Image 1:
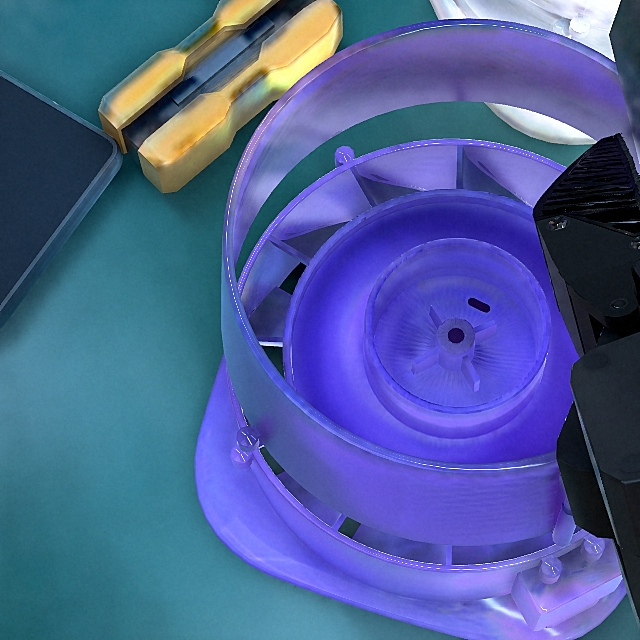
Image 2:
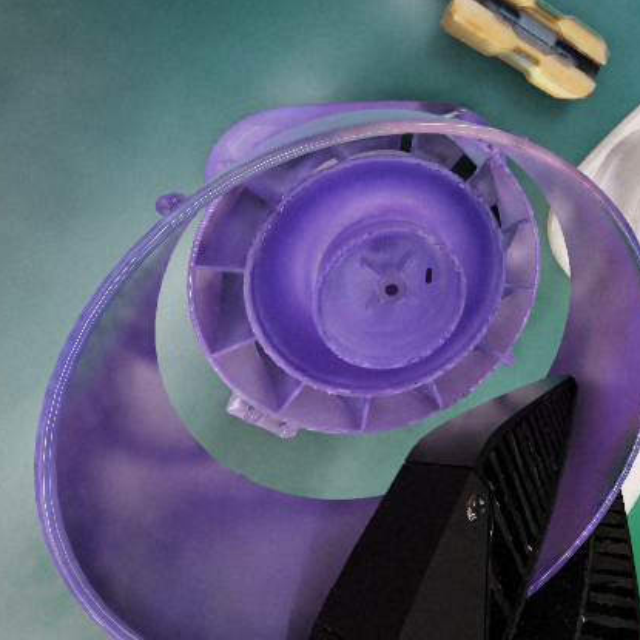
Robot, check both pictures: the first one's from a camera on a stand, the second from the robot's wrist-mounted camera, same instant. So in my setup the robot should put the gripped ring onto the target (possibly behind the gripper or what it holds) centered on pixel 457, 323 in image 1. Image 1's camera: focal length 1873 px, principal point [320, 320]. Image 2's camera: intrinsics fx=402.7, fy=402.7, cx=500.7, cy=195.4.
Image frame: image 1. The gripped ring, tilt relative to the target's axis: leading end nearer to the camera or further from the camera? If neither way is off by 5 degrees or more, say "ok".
ok

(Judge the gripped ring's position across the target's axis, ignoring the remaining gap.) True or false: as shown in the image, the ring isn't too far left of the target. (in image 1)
True

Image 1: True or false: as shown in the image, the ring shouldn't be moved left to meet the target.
False

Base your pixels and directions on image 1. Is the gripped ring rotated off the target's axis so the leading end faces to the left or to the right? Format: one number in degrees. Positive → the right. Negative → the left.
1
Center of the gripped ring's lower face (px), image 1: [462, 310]
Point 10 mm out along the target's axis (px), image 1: [459, 311]
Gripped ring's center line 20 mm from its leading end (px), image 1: [465, 280]
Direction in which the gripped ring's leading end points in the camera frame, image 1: [0.03, 0.36, 0.93]
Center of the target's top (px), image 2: [394, 300]
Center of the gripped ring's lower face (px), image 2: [399, 315]
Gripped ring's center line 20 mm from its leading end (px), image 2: [409, 347]
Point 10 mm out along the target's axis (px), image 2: [397, 313]
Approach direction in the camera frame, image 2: [-0.35, -0.16, 0.92]
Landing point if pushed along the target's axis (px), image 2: [395, 302]
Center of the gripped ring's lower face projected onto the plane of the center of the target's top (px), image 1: [460, 323]
